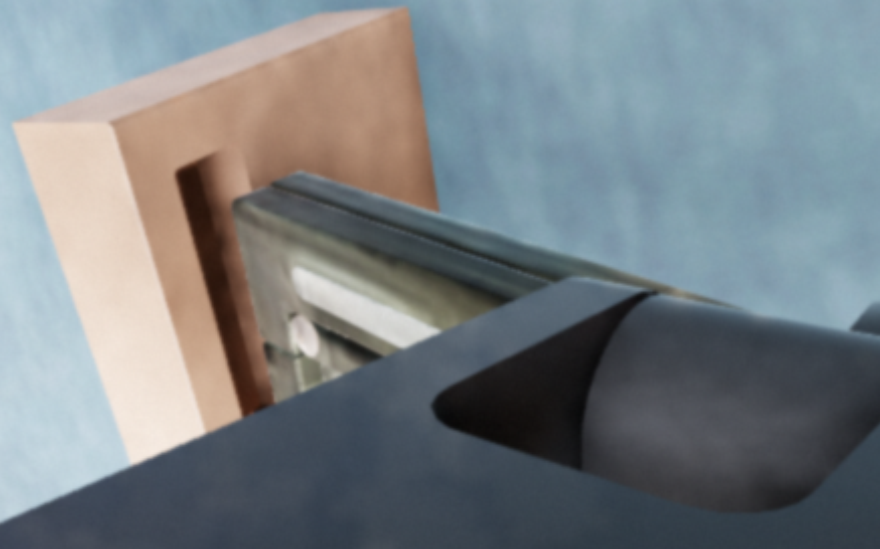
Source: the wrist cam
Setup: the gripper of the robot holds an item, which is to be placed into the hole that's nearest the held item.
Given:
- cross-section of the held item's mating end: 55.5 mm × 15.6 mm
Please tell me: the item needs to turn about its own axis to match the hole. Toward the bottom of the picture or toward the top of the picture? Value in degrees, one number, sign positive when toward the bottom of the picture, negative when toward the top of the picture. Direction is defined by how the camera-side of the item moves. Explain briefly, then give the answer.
Across its leading end, its midline runs from [264, 182] to [319, 444]
Matched to the hole, that would run from [266, 181] to [317, 445]
So it's rolled about 1° toward the bottom of the picture
Answer: -1
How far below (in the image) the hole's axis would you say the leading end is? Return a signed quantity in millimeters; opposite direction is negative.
2.2
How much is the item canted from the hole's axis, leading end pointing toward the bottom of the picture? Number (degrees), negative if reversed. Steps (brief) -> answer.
Leading end at [293, 323]
20 mm back along its center line: [358, 355]
If it were straight, that would be at [380, 335]
The difference has a component of 22.6 px toward the bottom of the picture
At about 5.7 px/mm, that's 22.6 / 5.7 = 4.0 mm
Its back end leans asin(4.0 / 20) = 12° that way, so its leading end points toward the top of the picture
Answer: -12
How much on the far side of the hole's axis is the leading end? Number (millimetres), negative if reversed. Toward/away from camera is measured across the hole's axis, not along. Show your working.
Leading end at [293, 323], hole at [246, 305]
Gap along the axis ≈ 5.3 mm
Pushed straight in, it lands at [272, 320]
Its miss has a component of 27.8 px further from the camera
Scale that way ≈ 3.62 px/mm
Offset = 27.8 / 3.62 = 7.7 mm
Answer: 7.7
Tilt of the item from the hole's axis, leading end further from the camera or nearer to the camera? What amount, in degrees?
13° further
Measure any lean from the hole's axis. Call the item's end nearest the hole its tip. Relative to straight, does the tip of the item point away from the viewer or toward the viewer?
away
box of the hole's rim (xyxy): [173, 140, 306, 456]
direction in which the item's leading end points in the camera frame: [-0.64, -0.33, 0.69]
